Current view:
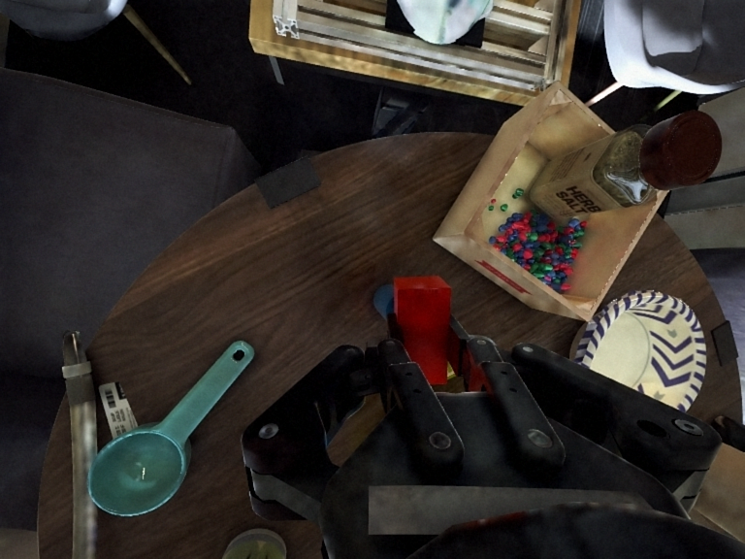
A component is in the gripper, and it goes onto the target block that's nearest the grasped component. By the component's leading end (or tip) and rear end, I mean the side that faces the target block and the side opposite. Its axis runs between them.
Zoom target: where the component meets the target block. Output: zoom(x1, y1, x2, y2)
zoom(330, 250, 480, 400)
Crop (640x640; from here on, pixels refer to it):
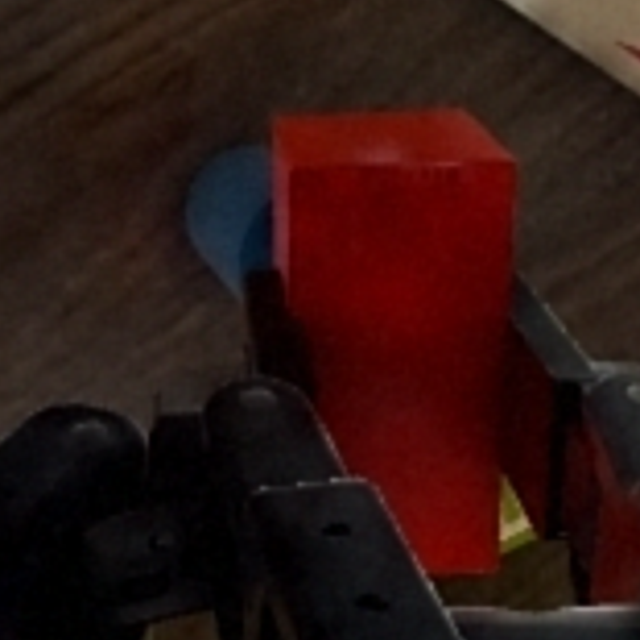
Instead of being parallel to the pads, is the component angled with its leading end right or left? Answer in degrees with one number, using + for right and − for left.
0
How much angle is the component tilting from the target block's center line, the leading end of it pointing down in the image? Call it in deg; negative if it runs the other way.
-9
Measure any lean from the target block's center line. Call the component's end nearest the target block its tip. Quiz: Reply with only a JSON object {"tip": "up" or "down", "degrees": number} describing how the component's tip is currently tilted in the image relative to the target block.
{"tip": "up", "degrees": 9}
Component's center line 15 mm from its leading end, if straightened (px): (398, 319)
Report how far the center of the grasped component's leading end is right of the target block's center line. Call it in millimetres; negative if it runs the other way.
3.5
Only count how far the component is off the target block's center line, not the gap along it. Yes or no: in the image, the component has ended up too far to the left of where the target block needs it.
No
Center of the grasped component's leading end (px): (366, 294)
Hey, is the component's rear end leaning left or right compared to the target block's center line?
Left
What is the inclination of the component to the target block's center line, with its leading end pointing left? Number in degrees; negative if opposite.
-8
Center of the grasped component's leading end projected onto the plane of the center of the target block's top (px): (341, 275)
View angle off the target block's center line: 20 deg
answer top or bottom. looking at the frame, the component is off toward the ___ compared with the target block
bottom
